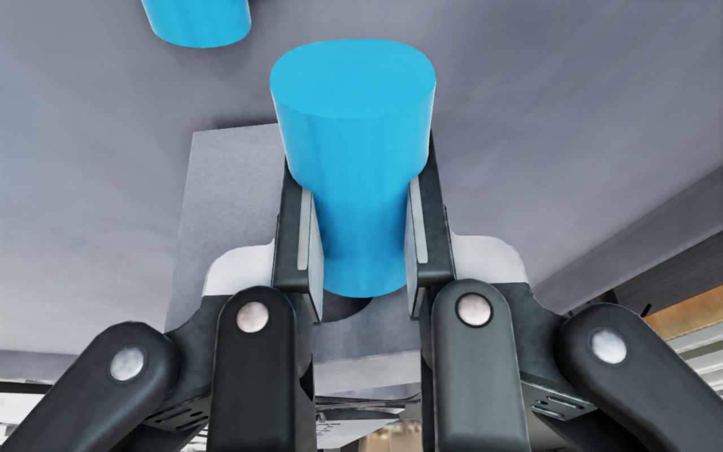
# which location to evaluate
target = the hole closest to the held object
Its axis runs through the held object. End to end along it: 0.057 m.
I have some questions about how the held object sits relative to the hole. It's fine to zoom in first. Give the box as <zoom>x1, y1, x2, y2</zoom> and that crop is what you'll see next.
<zoom>150, 0, 560, 410</zoom>
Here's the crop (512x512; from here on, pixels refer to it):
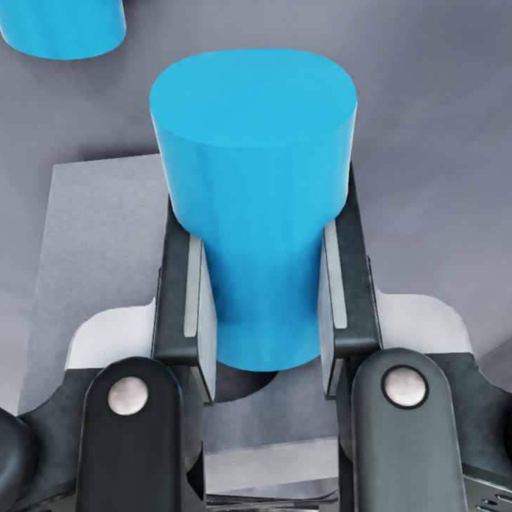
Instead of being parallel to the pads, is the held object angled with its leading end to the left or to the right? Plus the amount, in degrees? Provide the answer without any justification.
1° left
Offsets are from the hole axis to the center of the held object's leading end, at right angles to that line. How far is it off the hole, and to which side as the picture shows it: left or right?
12.2 mm to the right
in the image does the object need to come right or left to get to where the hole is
left
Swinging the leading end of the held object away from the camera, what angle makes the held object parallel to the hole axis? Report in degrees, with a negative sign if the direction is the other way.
+4
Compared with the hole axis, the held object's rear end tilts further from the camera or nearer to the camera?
further
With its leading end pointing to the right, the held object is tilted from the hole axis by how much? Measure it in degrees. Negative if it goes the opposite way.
-2
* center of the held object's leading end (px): (266, 322)
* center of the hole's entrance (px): (218, 353)
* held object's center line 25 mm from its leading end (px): (265, 249)
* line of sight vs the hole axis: 26°
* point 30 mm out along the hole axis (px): (201, 286)
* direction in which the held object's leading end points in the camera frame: [0.01, 0.61, 0.79]
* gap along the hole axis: 12.1 mm
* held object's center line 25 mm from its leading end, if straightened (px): (262, 257)
